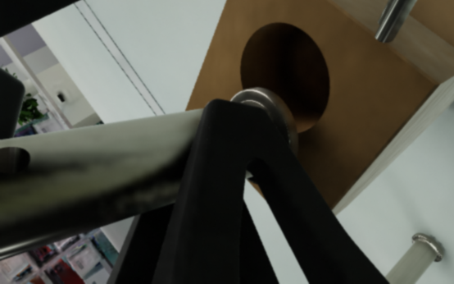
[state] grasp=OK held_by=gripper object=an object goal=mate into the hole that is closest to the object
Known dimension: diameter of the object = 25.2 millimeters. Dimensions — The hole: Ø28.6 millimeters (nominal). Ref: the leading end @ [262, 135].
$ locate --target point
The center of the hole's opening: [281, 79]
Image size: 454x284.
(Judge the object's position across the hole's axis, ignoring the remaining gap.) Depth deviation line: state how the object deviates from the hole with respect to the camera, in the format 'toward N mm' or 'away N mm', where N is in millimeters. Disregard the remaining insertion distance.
away 9 mm
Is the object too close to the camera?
No.
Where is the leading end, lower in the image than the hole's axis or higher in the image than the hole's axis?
lower
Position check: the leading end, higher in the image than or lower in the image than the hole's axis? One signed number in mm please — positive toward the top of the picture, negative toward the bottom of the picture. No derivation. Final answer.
-12
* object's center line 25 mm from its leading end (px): [182, 154]
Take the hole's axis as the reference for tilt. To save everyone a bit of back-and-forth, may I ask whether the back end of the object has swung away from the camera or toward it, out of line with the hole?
Away
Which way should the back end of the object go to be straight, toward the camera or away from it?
Toward the camera, by 1.9°.
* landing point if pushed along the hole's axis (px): [273, 130]
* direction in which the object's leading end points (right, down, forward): [0.71, -0.15, 0.69]
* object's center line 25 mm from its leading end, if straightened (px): [189, 168]
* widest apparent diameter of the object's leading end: 96 px
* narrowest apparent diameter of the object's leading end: 66 px
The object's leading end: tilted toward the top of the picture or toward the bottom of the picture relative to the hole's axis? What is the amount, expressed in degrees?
down, 7.6°
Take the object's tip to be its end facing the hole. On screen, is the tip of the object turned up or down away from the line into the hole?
down
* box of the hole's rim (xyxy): [240, 22, 329, 133]
